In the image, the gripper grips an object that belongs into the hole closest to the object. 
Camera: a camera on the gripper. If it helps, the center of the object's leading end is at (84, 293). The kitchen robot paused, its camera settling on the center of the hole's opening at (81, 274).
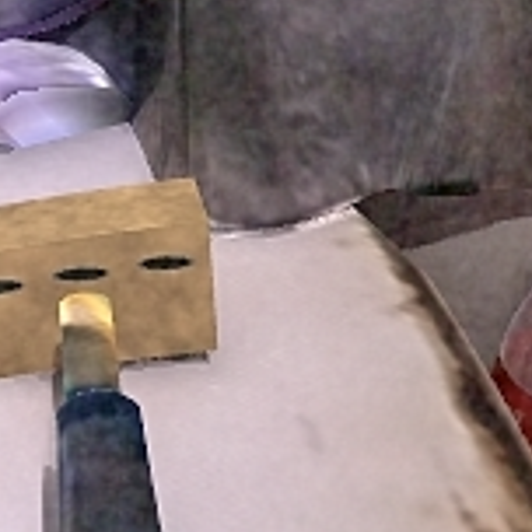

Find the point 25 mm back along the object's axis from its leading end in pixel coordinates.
(89, 345)
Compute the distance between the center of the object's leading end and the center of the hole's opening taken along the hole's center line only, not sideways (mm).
17.2
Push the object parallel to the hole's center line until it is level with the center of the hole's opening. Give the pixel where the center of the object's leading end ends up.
(81, 260)
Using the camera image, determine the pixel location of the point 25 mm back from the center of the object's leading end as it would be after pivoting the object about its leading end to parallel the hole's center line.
(87, 349)
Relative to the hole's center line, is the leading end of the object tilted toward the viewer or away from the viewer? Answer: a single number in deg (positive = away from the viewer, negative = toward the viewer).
3
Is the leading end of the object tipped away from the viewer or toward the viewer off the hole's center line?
Away
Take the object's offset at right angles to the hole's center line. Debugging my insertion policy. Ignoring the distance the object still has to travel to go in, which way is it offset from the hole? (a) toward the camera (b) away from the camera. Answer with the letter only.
a
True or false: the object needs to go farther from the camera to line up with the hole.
True
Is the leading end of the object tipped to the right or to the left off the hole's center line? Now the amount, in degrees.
1° left
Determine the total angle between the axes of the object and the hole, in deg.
3
